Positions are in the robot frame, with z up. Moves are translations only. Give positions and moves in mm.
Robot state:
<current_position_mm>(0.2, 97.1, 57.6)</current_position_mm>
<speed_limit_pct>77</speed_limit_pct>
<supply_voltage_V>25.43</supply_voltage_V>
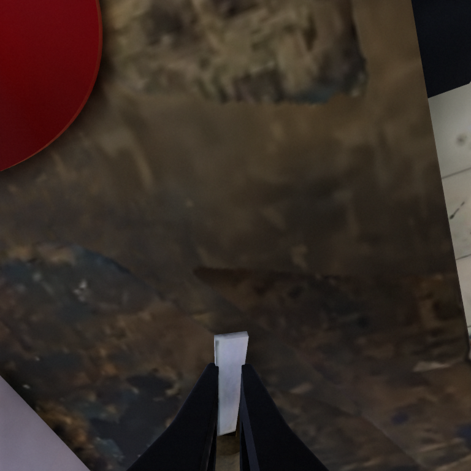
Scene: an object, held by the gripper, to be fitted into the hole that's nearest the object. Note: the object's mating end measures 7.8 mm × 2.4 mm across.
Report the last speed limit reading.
77%
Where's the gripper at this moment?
(0.2, 97.1, 57.6)
